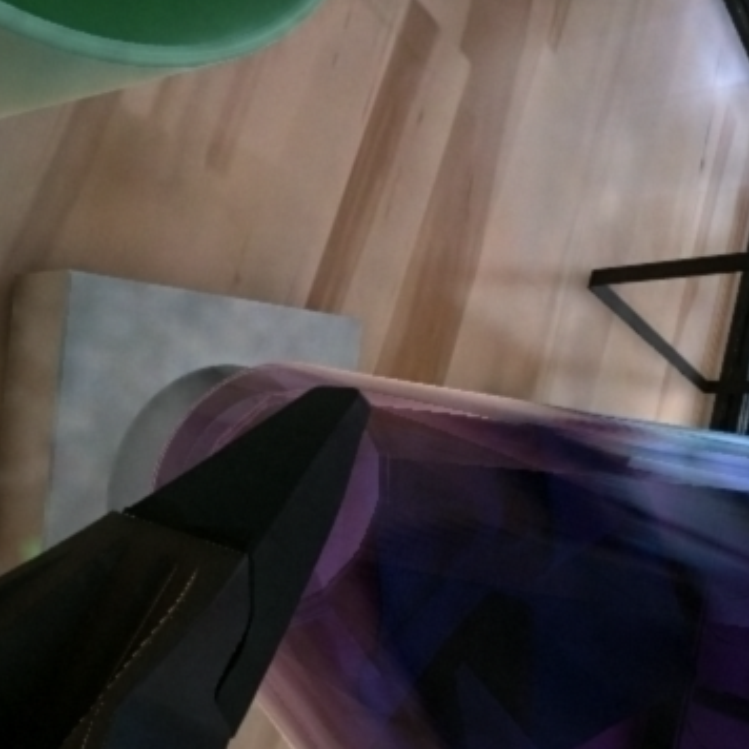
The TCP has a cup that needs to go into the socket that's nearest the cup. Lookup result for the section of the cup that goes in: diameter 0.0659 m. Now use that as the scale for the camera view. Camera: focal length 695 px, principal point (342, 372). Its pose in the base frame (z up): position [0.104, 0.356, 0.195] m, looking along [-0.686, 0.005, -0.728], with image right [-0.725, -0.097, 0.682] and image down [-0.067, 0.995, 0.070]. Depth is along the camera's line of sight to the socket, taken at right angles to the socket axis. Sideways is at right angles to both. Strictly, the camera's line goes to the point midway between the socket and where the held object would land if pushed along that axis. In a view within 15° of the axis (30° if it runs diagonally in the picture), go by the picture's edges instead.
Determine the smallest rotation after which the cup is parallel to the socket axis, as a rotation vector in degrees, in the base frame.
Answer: [7, -4, 0]
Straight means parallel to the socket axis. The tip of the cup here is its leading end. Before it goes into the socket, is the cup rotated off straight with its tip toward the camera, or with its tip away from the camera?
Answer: It's rotated with its tip away from the camera.
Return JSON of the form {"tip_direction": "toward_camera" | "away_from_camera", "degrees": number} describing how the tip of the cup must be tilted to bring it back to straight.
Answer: {"tip_direction": "toward_camera", "degrees": 2}
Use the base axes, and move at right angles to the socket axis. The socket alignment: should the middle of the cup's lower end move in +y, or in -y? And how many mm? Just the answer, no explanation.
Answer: +y, 5.2 mm
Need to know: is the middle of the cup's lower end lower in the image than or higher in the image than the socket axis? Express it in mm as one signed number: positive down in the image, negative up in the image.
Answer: -3.1
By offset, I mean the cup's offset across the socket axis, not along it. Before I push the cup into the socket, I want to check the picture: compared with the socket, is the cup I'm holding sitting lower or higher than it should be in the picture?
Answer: higher
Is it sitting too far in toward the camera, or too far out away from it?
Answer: Too far in toward the camera
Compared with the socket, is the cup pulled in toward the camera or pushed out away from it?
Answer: Pulled in
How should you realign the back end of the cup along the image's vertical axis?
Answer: Tilt it up
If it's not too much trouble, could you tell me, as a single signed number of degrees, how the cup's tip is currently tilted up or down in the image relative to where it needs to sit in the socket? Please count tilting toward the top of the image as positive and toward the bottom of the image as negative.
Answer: +8°
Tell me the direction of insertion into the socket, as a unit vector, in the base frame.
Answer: [0.00, 0.00, -1.00]
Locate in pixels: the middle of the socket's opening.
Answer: (223, 485)
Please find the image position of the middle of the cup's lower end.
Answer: (268, 487)
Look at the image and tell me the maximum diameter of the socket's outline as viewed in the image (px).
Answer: 250 px
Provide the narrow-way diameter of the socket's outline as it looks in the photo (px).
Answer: 200 px
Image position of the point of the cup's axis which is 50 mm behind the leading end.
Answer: (412, 572)
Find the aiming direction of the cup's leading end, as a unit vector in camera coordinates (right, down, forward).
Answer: [-0.61, -0.19, 0.77]
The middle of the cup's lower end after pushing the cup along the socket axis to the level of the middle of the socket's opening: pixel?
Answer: (205, 467)
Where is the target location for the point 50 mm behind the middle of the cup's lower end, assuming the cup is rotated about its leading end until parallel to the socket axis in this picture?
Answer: (429, 538)
